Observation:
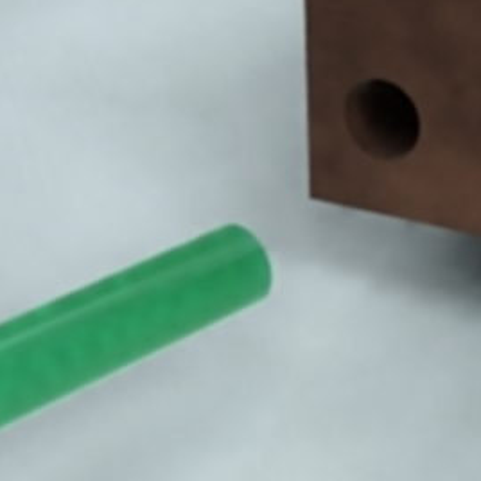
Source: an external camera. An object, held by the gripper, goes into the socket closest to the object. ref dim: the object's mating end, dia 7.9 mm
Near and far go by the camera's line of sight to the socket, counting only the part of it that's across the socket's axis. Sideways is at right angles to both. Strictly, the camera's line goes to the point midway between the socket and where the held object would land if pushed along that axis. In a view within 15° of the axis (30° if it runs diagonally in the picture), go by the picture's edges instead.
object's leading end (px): (240, 264)
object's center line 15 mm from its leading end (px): (119, 320)
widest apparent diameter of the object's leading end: 86 px
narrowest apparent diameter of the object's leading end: 56 px
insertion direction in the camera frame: [0.55, -0.27, 0.79]
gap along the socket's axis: 24.1 mm
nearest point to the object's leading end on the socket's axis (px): (247, 200)
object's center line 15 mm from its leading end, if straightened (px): (140, 329)
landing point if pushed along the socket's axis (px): (373, 178)
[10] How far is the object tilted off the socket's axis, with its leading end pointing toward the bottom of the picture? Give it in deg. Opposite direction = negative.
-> 6
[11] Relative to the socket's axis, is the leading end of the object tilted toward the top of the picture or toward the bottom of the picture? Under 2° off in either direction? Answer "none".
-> down
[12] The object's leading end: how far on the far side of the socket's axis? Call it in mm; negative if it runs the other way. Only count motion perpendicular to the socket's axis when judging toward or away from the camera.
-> 4.7
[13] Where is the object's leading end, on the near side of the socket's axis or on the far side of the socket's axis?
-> far side
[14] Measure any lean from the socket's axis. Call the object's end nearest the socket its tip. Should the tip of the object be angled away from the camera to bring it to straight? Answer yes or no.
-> yes
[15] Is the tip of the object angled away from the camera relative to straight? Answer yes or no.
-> no
